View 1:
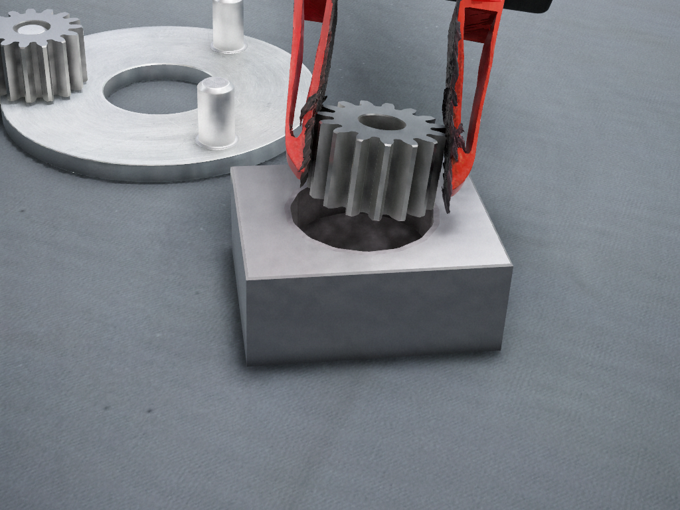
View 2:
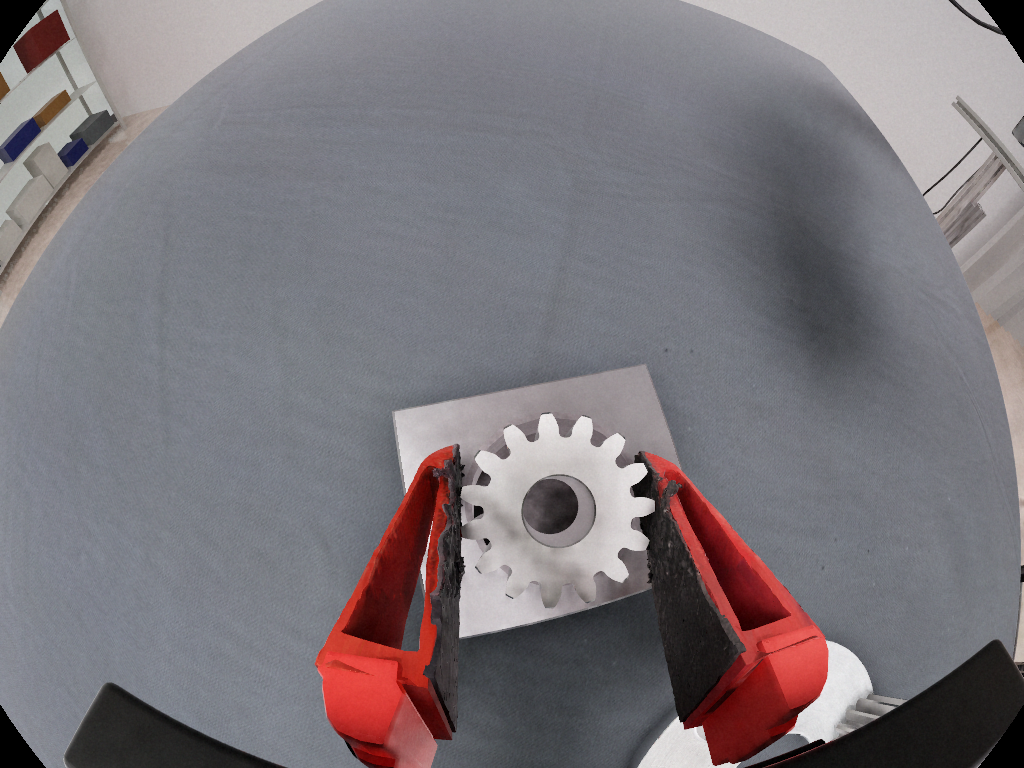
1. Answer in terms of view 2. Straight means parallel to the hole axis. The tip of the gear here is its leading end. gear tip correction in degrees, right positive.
-4.6
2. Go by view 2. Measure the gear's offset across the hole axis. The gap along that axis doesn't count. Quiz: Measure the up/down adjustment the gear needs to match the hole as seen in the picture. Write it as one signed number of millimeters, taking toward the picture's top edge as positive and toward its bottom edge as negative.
+3.4 mm
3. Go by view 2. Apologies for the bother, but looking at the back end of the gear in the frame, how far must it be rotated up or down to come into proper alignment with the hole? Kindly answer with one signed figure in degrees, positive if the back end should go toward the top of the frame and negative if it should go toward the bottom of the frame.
+9.2°
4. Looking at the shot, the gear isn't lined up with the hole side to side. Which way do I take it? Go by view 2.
Right
